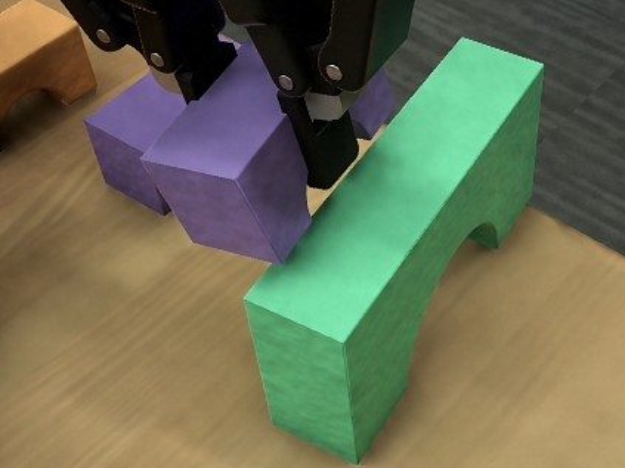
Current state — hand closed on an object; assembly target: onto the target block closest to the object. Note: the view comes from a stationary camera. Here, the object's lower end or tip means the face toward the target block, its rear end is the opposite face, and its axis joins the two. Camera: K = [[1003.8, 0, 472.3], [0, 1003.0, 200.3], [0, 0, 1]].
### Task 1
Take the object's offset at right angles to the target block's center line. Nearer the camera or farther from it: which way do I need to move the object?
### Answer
Farther from it.
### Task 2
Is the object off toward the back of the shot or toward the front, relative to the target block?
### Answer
Toward the front
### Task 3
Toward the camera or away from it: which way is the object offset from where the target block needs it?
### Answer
Toward
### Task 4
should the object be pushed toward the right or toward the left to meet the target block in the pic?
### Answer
toward the right
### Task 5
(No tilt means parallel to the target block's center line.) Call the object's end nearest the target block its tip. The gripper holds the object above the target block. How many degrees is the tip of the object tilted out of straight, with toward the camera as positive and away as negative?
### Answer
+3.0°
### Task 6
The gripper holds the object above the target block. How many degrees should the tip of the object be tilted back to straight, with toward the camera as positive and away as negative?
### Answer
-3.0°
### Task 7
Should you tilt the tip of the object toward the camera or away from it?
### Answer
away
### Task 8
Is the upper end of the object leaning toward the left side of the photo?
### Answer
Yes
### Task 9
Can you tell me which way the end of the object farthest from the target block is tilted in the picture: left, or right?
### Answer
Left
